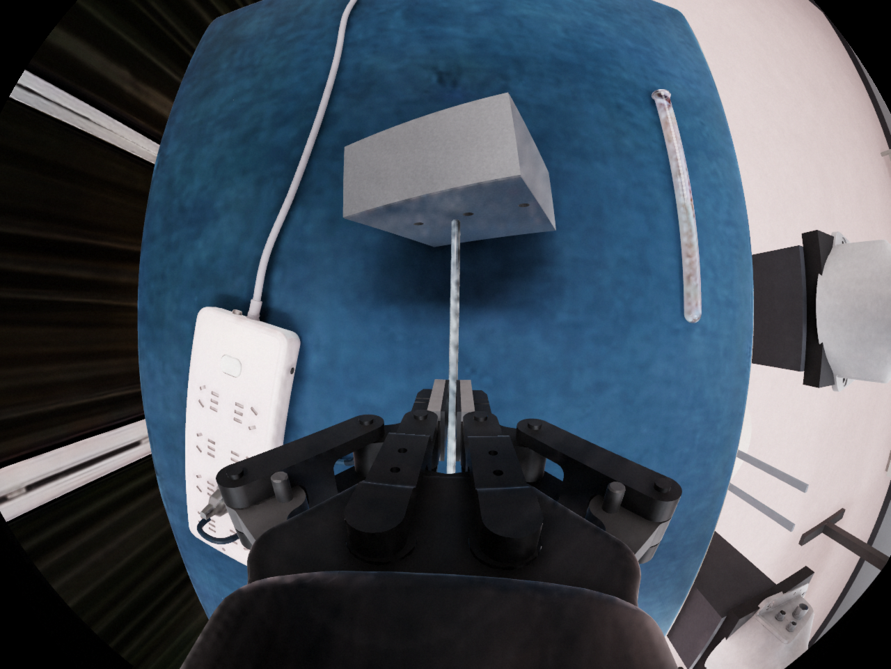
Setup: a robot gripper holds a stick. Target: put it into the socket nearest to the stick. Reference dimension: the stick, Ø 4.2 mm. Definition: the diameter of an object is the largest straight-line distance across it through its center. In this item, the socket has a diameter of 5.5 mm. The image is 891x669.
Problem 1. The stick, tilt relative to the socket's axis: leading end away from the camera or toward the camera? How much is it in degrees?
4 degrees away

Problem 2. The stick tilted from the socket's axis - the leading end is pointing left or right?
right

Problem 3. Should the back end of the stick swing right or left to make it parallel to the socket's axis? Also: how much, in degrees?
4 degrees right

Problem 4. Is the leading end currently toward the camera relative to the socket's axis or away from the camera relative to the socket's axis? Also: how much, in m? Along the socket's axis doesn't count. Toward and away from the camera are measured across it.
0.004 m toward

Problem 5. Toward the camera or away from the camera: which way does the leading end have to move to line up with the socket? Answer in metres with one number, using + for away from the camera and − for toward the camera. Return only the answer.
0.004

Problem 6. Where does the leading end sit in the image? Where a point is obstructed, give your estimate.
[456, 220]

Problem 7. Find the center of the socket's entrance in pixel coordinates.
[468, 214]

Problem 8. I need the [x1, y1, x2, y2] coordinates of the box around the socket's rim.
[462, 212, 473, 215]

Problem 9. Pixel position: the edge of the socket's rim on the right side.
[473, 213]

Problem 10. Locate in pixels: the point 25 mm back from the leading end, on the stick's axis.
[455, 269]

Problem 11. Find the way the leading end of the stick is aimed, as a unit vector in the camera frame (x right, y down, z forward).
[0.02, -1.00, 0.01]

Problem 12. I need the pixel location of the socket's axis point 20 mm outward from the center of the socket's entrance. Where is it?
[470, 252]

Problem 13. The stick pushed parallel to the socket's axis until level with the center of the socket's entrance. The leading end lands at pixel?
[455, 212]

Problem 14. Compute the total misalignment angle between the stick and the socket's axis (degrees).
6
